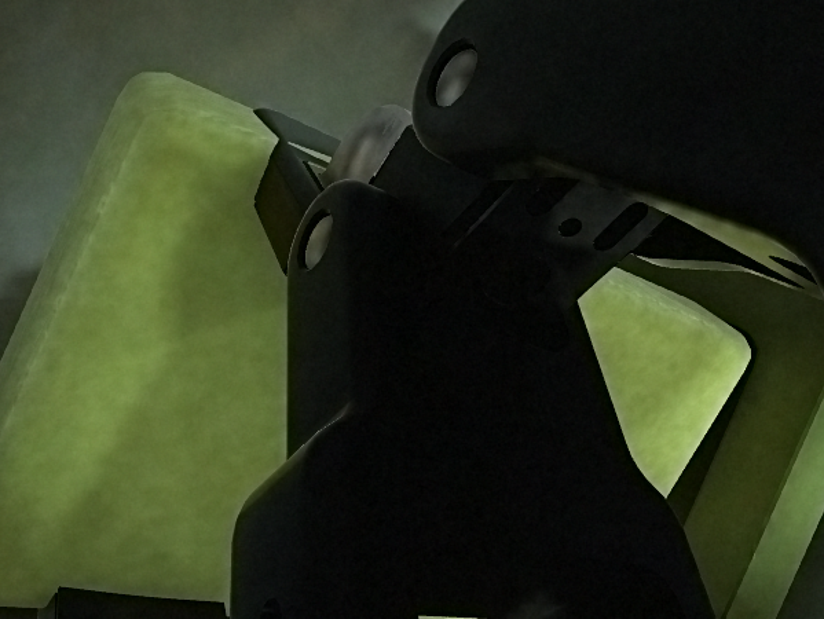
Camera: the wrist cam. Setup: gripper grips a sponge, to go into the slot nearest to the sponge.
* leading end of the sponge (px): [641, 465]
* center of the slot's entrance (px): [643, 473]
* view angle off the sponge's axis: 40°
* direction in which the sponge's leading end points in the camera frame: [0.78, 0.32, 0.54]
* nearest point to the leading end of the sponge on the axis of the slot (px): [629, 471]
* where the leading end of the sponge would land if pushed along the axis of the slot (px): [655, 467]

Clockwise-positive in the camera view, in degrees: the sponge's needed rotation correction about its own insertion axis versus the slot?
-8°

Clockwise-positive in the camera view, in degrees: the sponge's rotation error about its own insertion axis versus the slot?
8°

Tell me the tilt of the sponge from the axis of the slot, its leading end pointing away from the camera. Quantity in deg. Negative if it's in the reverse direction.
-4

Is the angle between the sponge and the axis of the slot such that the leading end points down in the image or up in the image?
down

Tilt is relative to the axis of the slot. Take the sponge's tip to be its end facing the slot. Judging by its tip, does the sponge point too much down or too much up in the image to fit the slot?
down

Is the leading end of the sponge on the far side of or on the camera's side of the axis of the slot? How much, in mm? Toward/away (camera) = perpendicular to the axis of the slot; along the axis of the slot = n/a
camera's side, 2.8 mm

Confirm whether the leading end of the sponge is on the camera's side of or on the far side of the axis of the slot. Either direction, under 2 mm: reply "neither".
camera's side
